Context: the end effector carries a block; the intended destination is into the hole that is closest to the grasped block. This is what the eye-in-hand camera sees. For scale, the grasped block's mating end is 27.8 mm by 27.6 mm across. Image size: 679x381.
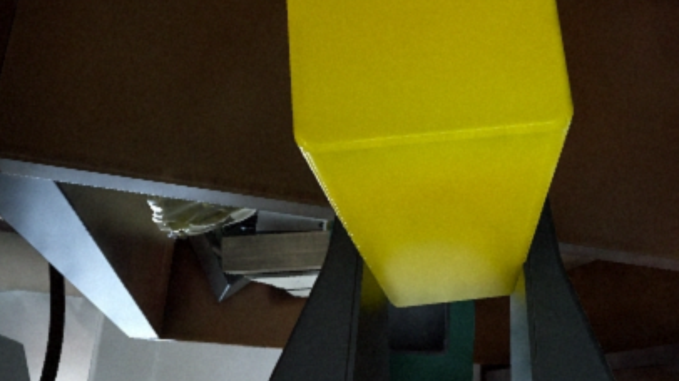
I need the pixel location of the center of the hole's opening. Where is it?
[404, 307]

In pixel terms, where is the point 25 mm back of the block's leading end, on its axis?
[444, 203]

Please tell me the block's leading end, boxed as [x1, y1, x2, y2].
[379, 175, 518, 309]

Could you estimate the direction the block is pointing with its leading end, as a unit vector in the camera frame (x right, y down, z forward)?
[-0.02, 0.25, 0.97]

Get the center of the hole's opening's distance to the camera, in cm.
23.0 cm

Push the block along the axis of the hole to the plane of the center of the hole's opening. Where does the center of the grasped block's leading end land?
[439, 306]

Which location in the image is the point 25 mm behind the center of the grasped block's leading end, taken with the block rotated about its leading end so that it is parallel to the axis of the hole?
[452, 204]

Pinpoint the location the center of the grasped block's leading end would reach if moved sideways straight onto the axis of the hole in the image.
[392, 242]

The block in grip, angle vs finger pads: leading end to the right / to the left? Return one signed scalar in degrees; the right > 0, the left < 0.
0

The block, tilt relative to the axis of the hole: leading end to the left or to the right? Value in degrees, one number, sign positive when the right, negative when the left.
+3

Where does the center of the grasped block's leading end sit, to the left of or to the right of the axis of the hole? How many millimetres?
Right, 12 mm

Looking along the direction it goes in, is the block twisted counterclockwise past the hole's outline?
Yes.

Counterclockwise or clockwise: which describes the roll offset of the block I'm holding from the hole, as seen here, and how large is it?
Counterclockwise, 8°.

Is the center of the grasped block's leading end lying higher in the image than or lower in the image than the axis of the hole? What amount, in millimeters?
Higher, 1 mm

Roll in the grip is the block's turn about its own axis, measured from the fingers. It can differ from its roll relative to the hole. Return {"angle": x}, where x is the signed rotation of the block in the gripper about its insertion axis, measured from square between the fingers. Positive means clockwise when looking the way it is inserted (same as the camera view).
{"angle": -7}

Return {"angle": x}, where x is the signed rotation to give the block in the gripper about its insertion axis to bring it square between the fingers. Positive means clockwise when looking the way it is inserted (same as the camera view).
{"angle": 7}
